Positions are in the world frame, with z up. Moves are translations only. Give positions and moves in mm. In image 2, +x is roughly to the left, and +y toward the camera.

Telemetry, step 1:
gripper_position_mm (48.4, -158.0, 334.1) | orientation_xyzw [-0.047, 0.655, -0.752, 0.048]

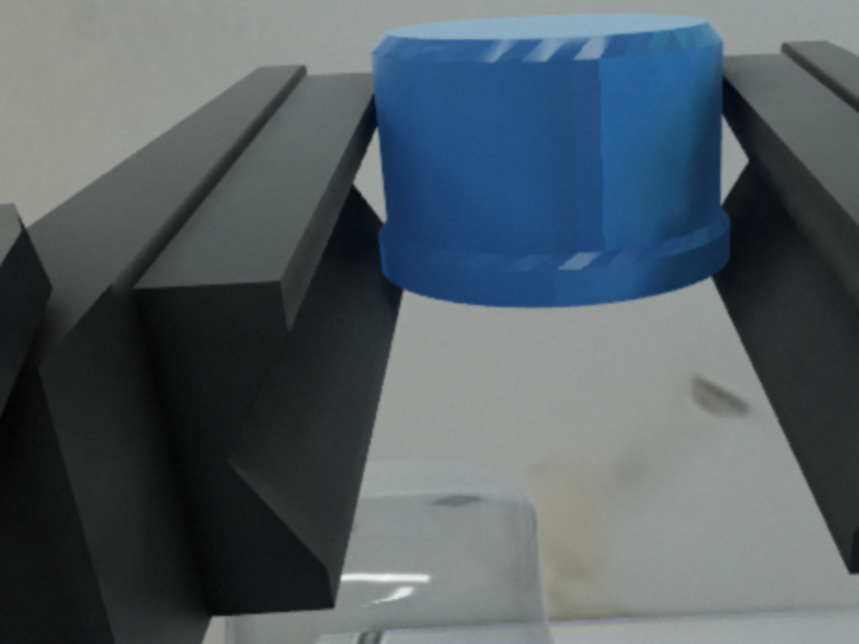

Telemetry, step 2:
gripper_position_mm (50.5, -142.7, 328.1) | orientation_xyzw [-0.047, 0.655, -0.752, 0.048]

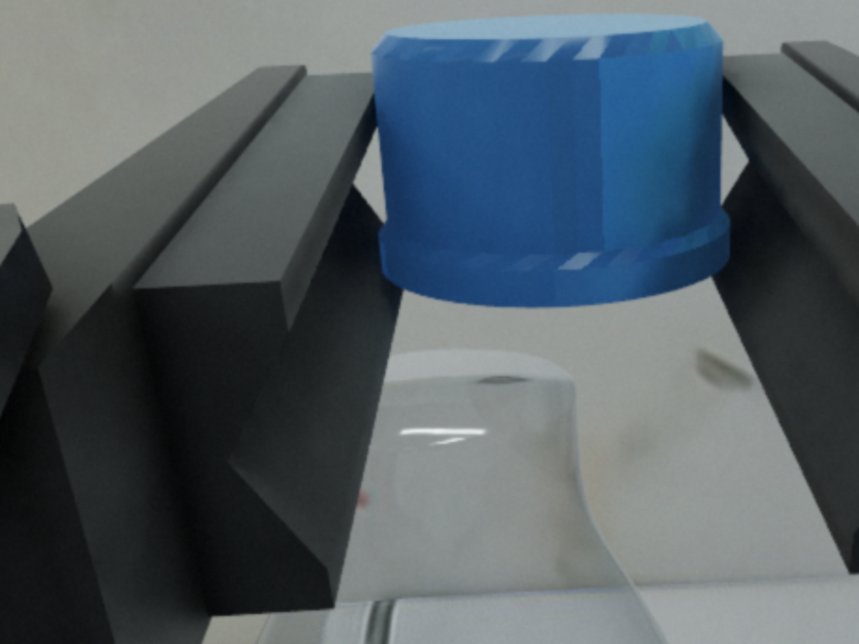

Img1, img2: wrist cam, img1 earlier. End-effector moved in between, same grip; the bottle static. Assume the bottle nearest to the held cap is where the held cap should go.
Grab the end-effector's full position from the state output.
(50.5, -142.7, 328.1)
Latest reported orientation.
[-0.047, 0.655, -0.752, 0.048]
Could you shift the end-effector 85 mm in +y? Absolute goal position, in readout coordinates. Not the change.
(50.5, -57.7, 328.1)
